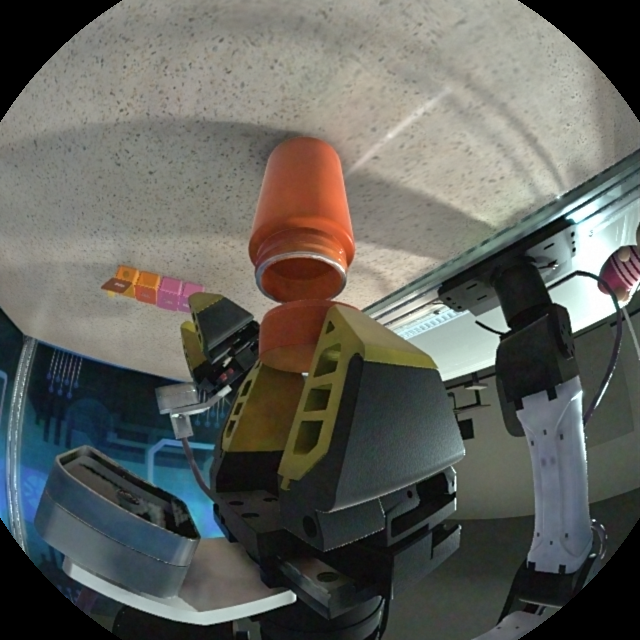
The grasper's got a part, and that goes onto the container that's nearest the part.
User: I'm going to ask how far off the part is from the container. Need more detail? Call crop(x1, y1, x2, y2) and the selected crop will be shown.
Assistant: crop(210, 200, 420, 410)
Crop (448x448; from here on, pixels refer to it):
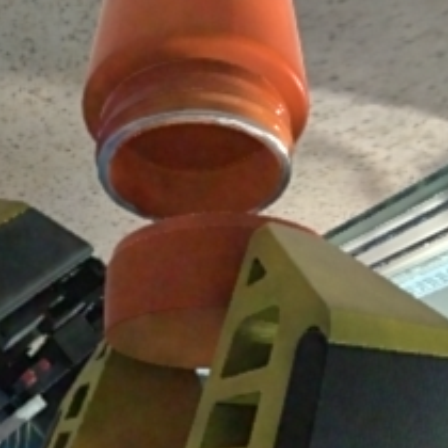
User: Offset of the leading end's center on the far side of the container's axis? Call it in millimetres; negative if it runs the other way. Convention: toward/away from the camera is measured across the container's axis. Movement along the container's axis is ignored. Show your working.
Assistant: Leading end at [223, 265], container at [194, 179]
Gap along the axis ≈ 12.7 mm
Pushed straight on, it lands at [222, 216]
Its miss has a component of 37.2 px away from the camera
Scale that way ≈ 2.44 px/mm
Offset = 37.2 / 2.44 = 15.2 mm
So: 15.2
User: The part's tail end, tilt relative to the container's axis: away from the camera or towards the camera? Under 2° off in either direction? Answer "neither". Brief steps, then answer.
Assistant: Leading end at [223, 265]
10 mm back along its center line: [223, 307]
If it were straight, that would be at [224, 307]
The difference has a component of 0.8 px away from the camera
At about 1.71 px/mm, that's 0.8 / 1.71 = 0.5 mm
Its tail end leans asin(0.5 / 10) = 3° that way, so its leading end points towards the camera
So: away
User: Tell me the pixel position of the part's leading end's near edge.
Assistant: [225, 211]
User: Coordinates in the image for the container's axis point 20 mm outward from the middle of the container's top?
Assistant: [193, 265]
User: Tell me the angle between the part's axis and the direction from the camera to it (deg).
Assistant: 67°
